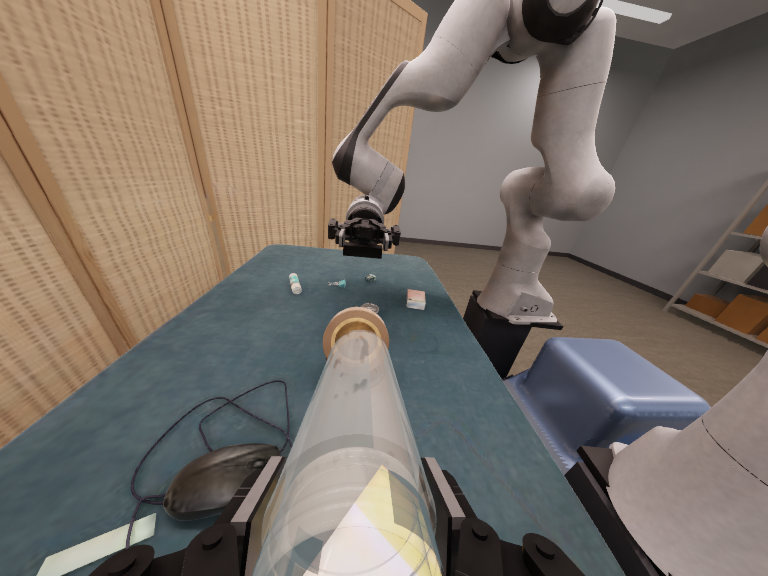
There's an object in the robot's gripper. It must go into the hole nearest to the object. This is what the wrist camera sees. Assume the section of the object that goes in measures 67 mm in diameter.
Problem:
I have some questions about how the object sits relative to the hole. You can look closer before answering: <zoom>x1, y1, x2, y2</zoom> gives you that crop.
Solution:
<zoom>160, 116, 620, 576</zoom>
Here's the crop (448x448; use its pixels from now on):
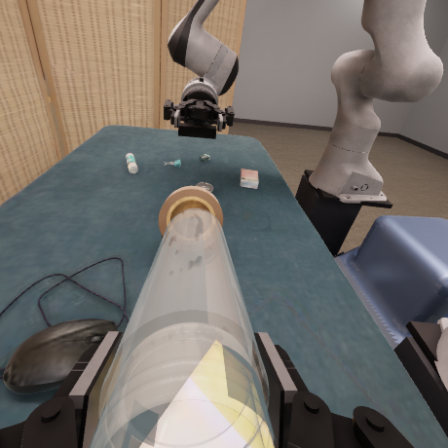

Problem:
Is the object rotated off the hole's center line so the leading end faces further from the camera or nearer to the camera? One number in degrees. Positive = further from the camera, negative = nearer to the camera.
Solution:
-1

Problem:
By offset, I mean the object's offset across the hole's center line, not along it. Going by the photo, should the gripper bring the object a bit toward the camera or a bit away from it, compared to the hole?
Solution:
A bit away from the camera, 17 mm.

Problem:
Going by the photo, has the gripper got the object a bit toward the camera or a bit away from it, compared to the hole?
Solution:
A bit toward the camera, 17 mm.

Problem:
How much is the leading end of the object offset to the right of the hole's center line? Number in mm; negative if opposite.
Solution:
6

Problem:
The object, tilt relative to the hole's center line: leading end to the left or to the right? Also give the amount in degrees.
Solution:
0°

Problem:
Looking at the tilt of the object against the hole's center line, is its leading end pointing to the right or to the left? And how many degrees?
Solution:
0°
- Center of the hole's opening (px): (191, 220)
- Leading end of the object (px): (194, 235)
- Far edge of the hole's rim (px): (189, 240)
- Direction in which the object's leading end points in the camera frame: [-0.09, -0.09, 0.99]

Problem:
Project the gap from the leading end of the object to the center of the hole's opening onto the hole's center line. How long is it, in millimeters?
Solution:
Can't tell exactly from this far: roughly 99 to 138 mm. A closer look would help.
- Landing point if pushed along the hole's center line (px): (195, 210)
